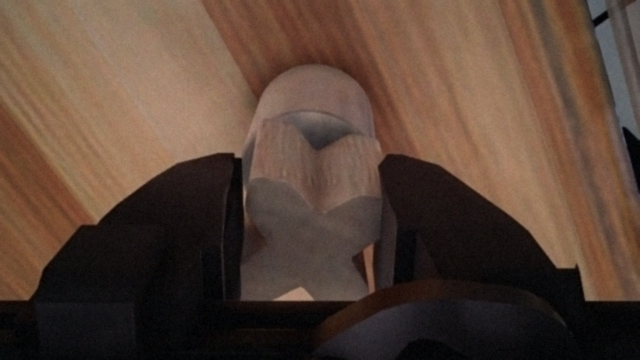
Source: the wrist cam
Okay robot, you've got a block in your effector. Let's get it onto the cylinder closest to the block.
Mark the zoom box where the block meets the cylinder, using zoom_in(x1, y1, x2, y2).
zoom_in(180, 40, 470, 330)
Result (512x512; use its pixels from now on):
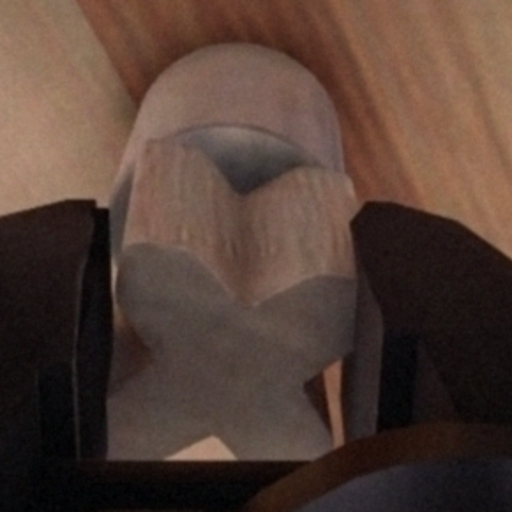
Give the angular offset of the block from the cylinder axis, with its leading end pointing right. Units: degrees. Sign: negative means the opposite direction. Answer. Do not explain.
-3.2
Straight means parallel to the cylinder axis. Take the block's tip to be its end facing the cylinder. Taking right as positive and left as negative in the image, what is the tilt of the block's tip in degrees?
-3.2°
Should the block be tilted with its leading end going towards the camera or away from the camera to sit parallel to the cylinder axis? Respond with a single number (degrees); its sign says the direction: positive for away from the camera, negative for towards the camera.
-1.0
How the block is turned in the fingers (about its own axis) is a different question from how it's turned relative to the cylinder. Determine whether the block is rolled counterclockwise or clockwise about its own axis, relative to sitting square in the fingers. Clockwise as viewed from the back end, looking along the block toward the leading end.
Clockwise
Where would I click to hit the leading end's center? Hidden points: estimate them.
(227, 253)
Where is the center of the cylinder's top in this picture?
(227, 237)
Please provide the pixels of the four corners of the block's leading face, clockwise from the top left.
(141, 134), (355, 173), (304, 359), (108, 327)
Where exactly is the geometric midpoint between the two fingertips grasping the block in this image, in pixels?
(227, 296)
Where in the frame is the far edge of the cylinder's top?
(216, 340)
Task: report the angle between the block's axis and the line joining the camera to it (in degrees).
28.2°
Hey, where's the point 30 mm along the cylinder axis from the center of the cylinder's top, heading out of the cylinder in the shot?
(210, 389)
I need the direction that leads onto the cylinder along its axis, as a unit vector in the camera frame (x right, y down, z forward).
[0.03, -0.48, 0.88]
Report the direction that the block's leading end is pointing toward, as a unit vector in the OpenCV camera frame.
[-0.02, -0.47, 0.88]
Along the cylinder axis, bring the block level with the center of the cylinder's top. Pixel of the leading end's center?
(229, 238)
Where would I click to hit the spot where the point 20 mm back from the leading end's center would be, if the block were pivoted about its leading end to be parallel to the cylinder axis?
(217, 351)
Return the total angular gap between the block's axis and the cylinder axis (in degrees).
3.4°
